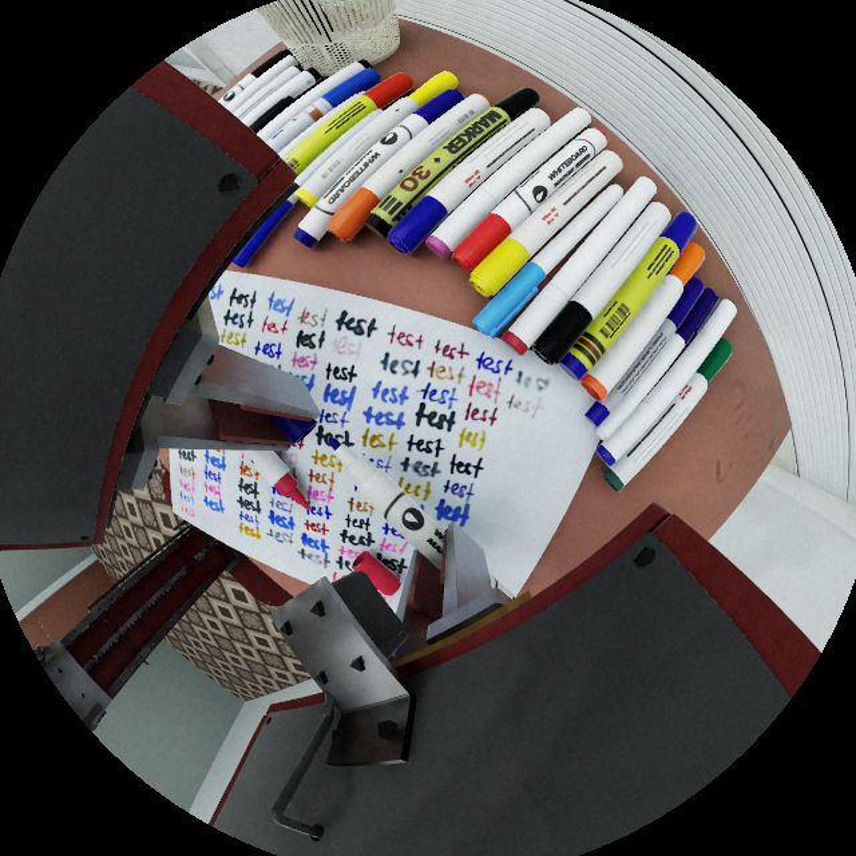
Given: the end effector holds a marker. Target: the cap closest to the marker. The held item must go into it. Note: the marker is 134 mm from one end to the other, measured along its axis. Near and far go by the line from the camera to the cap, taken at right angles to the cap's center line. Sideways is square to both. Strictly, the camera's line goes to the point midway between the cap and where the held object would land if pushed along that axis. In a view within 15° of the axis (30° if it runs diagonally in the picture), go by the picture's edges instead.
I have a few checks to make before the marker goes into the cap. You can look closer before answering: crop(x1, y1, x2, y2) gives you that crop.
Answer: crop(240, 370, 380, 510)
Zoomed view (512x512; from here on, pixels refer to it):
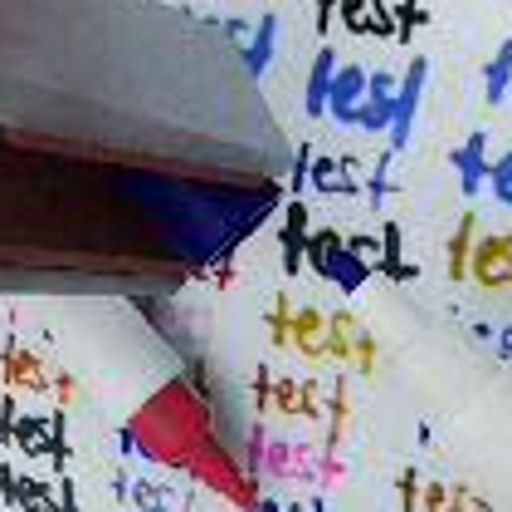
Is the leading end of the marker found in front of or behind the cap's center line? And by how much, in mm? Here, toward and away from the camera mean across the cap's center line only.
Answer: Hard to tell from this view: probably between 10 mm in front and 15 mm behind. A closer look or another angle would help.
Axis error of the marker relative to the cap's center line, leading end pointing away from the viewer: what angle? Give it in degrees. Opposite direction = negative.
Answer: 4
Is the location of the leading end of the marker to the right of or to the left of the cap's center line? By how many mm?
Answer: right, 7 mm
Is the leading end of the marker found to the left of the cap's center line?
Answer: no
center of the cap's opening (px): (244,233)
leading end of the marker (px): (326,246)
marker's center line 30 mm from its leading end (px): (485,416)
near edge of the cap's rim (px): (239,230)
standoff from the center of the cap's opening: 9 mm
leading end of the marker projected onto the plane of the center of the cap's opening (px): (279,193)
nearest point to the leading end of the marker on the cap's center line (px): (289,284)
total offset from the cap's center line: 9 mm
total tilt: 4 deg
